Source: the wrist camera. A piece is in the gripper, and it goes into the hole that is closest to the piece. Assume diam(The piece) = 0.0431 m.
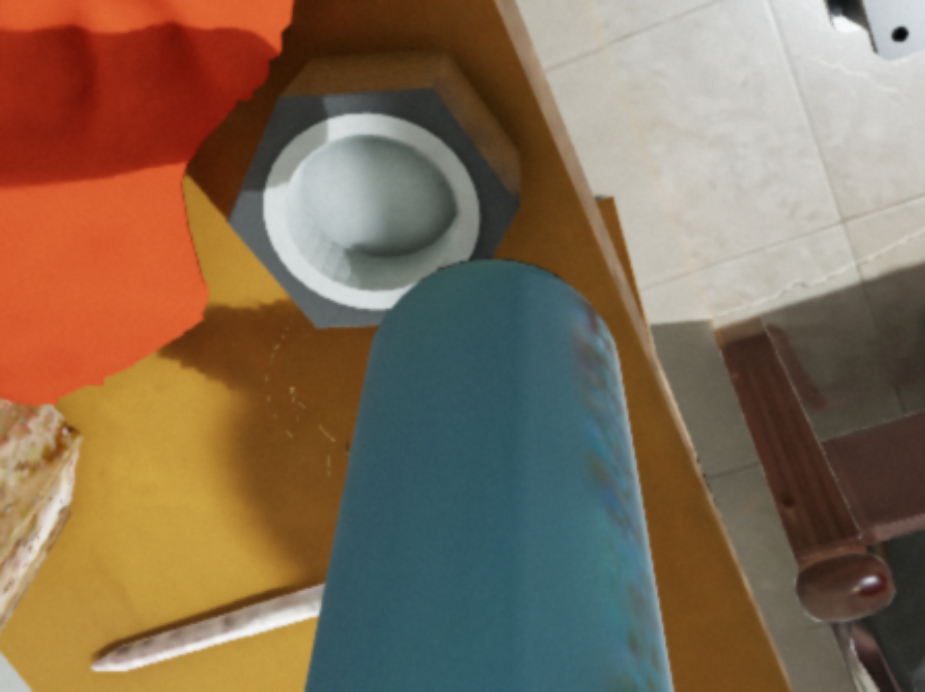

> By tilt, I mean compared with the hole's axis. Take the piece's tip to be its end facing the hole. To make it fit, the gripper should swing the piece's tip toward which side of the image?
Right
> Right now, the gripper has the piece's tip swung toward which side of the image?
Left
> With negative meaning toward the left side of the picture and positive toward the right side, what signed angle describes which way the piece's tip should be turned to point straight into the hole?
+2°
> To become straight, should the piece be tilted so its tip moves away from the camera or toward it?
It should be tilted so its tip moves away from the camera.
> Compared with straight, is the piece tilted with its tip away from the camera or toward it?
It's tilted with its tip toward the camera.
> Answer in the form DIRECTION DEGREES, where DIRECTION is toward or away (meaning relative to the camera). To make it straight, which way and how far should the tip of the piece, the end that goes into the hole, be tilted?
away 6
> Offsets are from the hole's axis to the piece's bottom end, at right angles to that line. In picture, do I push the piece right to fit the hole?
No
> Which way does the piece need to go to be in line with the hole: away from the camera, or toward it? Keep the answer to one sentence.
It needs to go away from the camera.
